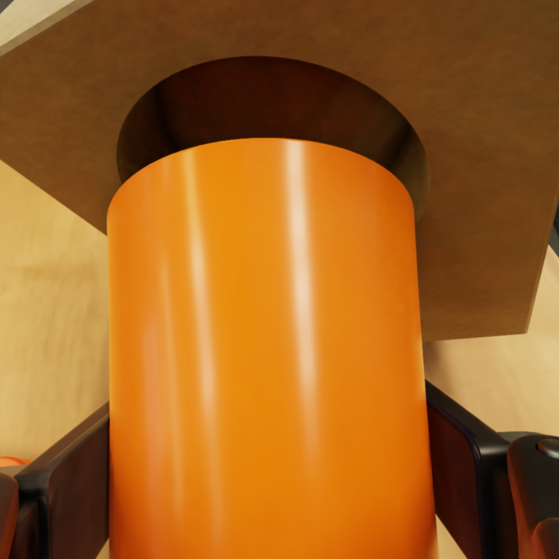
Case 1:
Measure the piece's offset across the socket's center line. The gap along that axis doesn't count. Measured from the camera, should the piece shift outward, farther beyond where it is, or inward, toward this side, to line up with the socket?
Inward
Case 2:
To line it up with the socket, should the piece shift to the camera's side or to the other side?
the camera's side
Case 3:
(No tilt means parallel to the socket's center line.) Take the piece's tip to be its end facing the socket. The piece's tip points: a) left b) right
a
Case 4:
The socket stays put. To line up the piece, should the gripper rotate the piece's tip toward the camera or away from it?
Rotate the tip 6° away from the camera.
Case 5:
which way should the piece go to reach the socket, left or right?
right
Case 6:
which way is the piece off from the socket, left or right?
left
